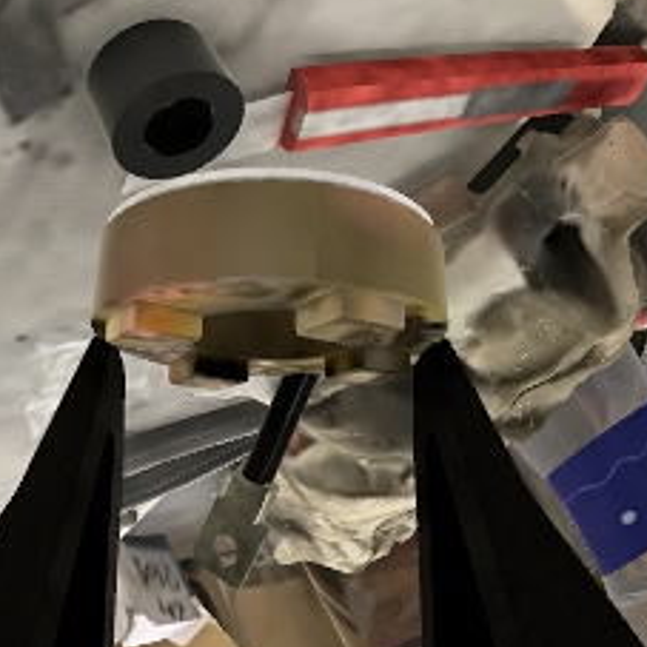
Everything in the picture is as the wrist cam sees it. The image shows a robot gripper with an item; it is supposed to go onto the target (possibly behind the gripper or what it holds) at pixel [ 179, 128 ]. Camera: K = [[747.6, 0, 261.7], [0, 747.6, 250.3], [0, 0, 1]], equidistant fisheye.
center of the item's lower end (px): (270, 245)
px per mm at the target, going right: 5.5
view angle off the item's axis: 67 degrees
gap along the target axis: 31.0 mm
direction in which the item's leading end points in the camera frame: [0.01, -0.93, 0.38]
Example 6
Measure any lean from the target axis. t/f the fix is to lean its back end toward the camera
true
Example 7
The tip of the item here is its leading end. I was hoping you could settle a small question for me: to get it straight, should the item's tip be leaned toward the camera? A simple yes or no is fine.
No
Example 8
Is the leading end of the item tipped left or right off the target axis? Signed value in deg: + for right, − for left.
28
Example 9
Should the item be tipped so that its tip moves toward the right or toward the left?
Its tip should move toward the left.
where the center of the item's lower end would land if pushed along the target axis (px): (197, 120)
